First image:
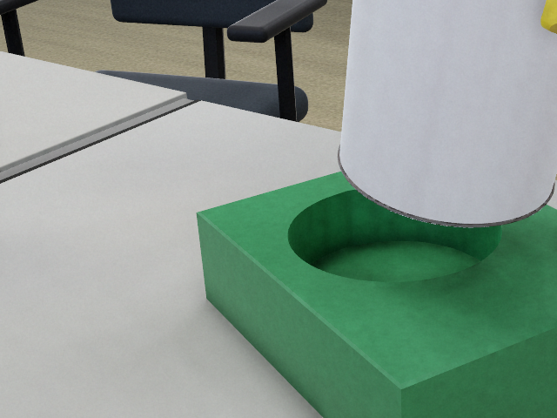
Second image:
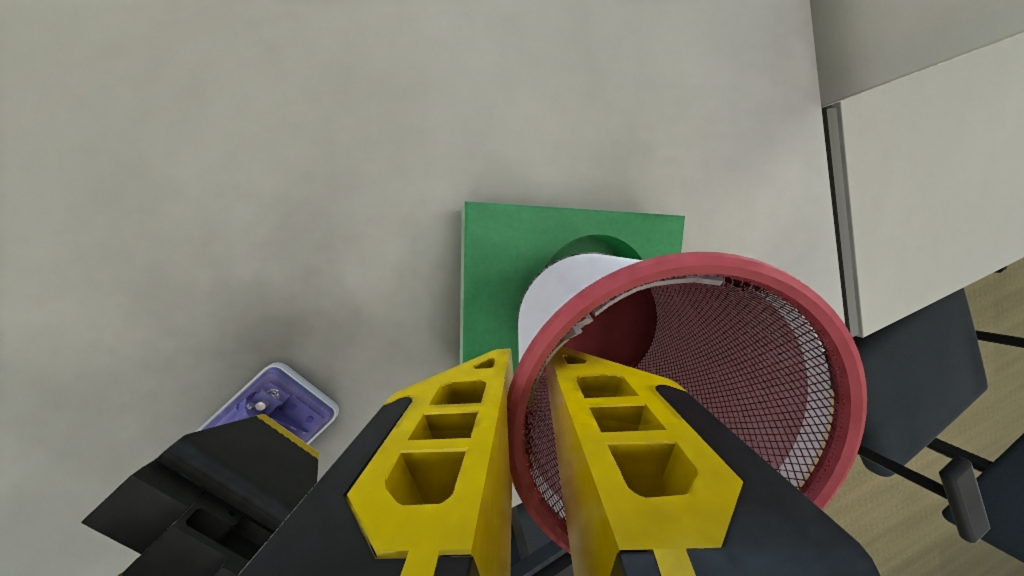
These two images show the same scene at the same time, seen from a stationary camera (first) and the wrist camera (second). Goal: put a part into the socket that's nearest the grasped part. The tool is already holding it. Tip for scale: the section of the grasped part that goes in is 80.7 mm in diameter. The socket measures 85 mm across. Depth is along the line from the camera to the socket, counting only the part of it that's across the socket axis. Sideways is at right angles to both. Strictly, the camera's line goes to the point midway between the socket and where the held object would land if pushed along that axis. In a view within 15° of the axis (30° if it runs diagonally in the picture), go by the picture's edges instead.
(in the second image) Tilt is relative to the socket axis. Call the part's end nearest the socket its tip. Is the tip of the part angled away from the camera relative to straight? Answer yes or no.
yes
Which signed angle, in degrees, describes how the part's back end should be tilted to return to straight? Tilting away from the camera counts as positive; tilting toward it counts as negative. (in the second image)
+9°
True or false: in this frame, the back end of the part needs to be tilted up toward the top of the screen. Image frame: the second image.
True
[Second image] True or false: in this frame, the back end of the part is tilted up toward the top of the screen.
False
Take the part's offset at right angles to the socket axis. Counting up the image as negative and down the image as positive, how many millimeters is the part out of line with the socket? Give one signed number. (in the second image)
+16.4 mm
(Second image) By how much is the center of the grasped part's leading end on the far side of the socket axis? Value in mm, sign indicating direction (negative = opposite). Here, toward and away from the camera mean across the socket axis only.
-16.1
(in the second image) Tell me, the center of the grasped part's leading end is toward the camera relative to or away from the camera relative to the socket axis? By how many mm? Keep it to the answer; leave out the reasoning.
16.1 mm toward
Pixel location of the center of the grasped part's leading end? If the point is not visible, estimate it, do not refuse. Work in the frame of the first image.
[444, 169]
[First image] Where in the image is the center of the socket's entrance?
[393, 228]
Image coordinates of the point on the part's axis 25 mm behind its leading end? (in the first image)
[455, 109]
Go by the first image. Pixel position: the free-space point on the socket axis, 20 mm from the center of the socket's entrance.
[392, 182]
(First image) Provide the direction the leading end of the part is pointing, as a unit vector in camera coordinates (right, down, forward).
[-0.07, 0.83, 0.55]
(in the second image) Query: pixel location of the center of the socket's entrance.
[596, 297]
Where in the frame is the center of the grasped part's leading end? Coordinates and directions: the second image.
[586, 322]
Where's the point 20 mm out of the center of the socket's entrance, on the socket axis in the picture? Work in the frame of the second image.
[611, 303]
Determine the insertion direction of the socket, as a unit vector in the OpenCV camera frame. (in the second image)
[-0.21, -0.13, 0.97]
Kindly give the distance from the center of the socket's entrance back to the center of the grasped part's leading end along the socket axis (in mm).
30.5
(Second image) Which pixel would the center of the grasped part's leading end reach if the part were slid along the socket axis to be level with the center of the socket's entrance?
[566, 311]
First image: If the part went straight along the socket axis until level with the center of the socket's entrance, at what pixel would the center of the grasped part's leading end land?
[444, 242]
